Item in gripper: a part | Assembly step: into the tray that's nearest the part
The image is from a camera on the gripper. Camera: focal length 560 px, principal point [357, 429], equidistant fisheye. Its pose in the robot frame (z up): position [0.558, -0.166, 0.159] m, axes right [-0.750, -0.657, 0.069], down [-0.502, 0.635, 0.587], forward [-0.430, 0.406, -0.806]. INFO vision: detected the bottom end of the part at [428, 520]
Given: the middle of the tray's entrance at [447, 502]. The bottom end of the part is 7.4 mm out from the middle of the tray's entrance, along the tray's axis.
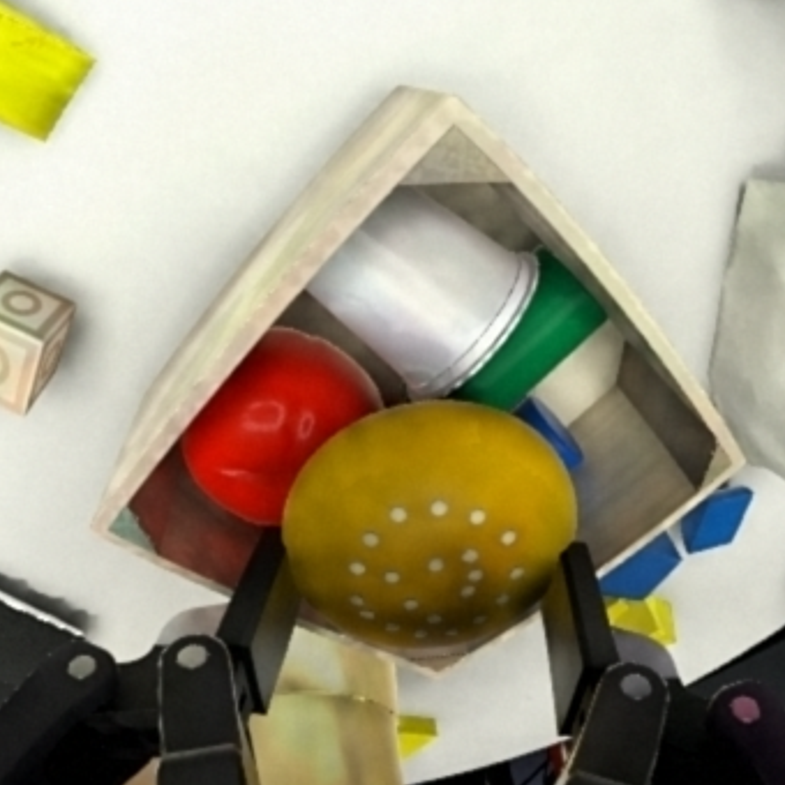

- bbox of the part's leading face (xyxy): [286, 396, 563, 609]
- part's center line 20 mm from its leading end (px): [441, 585]
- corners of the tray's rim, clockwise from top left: [452, 120], [733, 464], [436, 674], [108, 528]
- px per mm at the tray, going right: 4.1
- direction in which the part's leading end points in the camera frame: [-0.03, -0.54, 0.84]
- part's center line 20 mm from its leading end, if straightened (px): [444, 588]
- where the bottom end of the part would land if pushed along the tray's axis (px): [423, 498]
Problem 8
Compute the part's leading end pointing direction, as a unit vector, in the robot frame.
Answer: [-0.06, 0.02, -1.00]
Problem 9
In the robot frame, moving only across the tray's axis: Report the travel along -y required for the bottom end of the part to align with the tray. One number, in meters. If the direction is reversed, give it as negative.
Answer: +0.0027
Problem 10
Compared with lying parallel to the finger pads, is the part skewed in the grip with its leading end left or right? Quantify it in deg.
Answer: left, 10 deg
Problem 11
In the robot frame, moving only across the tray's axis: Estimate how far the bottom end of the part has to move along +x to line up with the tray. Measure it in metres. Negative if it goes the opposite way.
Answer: -0.0058
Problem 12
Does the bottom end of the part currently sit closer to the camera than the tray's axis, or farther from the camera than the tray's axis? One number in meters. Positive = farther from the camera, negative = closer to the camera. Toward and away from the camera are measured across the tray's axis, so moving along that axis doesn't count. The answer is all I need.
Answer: -0.0033
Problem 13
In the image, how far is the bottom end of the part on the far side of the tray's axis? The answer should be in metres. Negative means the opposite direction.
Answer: -0.0033
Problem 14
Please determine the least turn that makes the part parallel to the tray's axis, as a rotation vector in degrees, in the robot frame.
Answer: [-1, -4, 0]
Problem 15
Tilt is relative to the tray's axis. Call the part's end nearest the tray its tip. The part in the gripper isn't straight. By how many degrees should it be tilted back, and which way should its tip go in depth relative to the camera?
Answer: 4°, tip toward the camera
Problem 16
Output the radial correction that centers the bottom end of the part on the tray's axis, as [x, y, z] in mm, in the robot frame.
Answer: [-5.8, -2.7, 0.0]
